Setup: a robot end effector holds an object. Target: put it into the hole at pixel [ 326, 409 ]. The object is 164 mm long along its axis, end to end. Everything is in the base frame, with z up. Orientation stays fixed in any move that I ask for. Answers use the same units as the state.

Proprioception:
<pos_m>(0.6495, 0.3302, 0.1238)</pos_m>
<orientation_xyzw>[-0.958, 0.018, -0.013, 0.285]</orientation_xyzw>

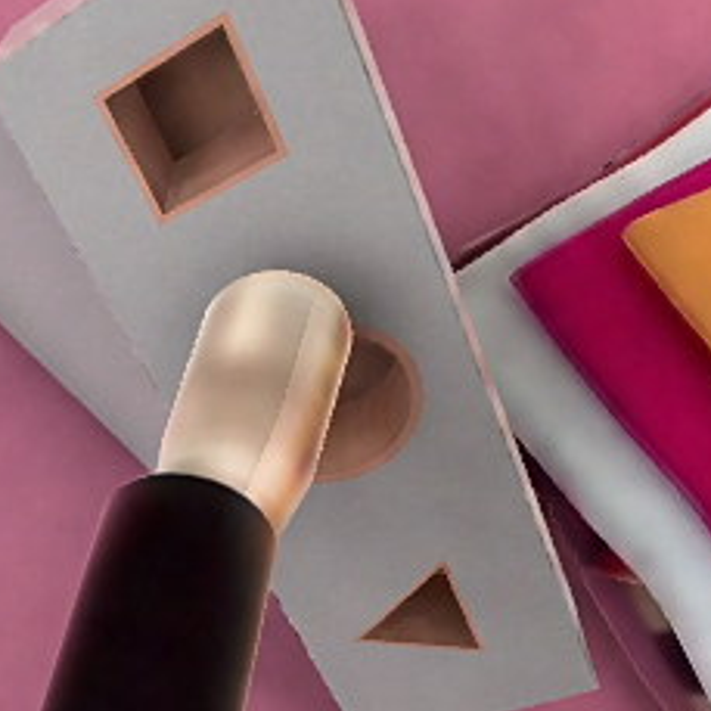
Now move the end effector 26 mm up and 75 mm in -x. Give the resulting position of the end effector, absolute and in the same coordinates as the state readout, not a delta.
(0.5745, 0.3302, 0.1498)
